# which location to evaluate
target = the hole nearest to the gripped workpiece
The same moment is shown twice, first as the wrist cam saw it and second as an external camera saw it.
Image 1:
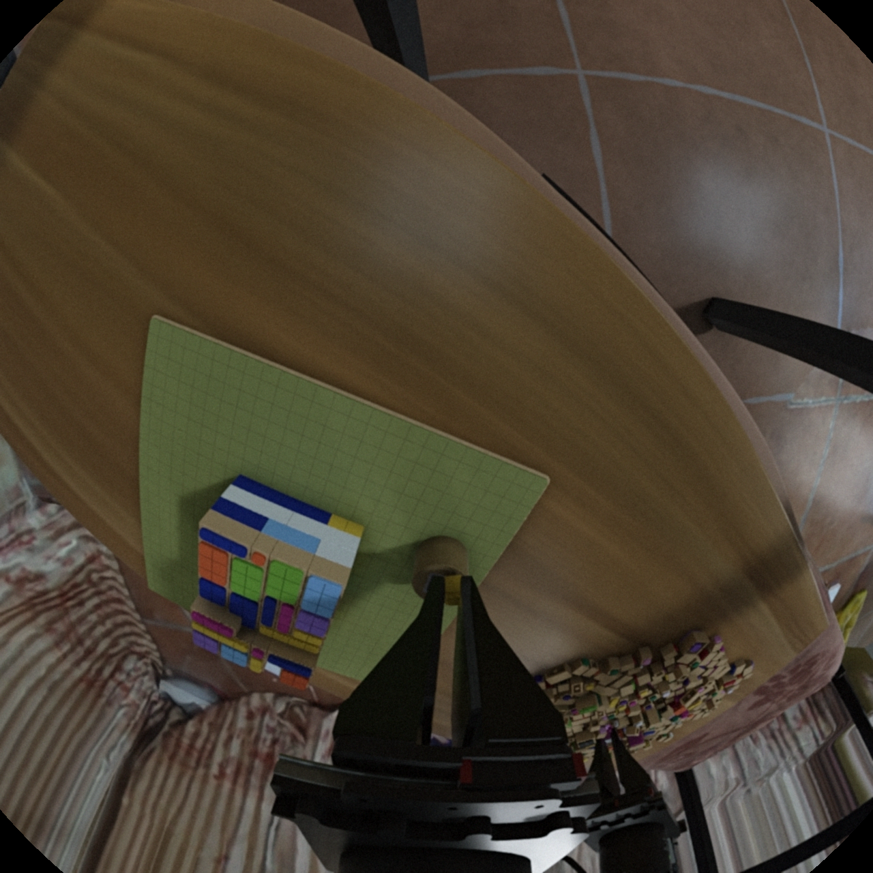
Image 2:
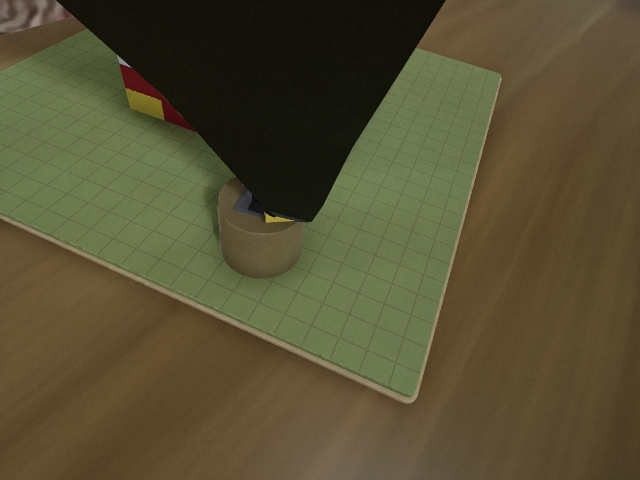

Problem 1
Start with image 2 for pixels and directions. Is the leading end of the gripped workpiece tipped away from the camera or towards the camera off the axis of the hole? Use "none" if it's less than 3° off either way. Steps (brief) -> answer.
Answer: If it were straight, the gripped workpiece would be seen about 44° from end-on
It's seen about 45° from end-on
Its rear end leans 45 - 44 = 1° away from the camera, so its leading end points towards the camera
Answer: none

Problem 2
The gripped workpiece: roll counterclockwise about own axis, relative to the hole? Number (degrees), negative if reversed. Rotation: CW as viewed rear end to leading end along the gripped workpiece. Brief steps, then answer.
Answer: Across its leading end, its midline runs from x=264, y=211 to x=293, y=210
Matched to the hole, that would run from x=264, y=207 to x=292, y=214
So it's rolled about 26° counterclockwise
Answer: +26

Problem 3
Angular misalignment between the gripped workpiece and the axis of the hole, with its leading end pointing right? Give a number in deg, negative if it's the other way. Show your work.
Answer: Leading end at x=278, y=210
10 mm back along its center line: x=281, y=182
If it were straight, that would be at x=280, y=182
The difference has a component of 0.2 px right
At about 4.05 px/mm, that's 0.2 / 4.05 = 0.0 mm
Its rear end leans asin(0.0 / 10) = 0° that way
Answer: 0

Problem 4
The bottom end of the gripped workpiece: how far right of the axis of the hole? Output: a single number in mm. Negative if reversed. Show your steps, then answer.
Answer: Leading end at x=278, y=210, hole at x=263, y=200
Gap along the axis ≈ 2.2 mm
Pushed straight in, it lands at x=278, y=216
Its miss has a component of 16.2 px right
Scale that way ≈ 3.68 px/mm
Offset = 16.2 / 3.68 = 4.4 mm
Answer: +4.4

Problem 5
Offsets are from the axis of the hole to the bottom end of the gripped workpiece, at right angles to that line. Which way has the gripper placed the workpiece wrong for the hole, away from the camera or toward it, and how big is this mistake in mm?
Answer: Toward the camera, 5.9 mm.

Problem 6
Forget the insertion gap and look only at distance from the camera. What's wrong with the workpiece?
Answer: Too close to the camera.

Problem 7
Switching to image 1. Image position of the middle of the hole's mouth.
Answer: x=440, y=585

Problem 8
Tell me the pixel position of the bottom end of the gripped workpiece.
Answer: x=453, y=582

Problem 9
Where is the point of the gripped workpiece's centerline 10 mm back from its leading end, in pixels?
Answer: x=453, y=599

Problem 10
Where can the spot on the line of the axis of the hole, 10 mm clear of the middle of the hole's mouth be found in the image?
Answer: x=439, y=602

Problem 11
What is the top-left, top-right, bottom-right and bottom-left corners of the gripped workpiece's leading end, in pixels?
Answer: x=443, y=576, x=461, y=574, x=464, y=587, x=446, y=589

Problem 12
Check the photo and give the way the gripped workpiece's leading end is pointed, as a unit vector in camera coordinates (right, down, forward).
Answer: [0.05, -0.41, 0.91]

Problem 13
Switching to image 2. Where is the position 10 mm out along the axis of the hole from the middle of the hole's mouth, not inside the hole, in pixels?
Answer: x=263, y=172

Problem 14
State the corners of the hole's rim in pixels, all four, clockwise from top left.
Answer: x=252, y=183, x=286, y=192, x=274, y=217, x=238, y=207

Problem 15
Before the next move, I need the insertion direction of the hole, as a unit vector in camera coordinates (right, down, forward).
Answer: [-0.12, 0.64, 0.76]

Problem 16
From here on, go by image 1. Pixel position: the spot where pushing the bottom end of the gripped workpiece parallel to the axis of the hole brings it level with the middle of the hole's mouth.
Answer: x=453, y=578
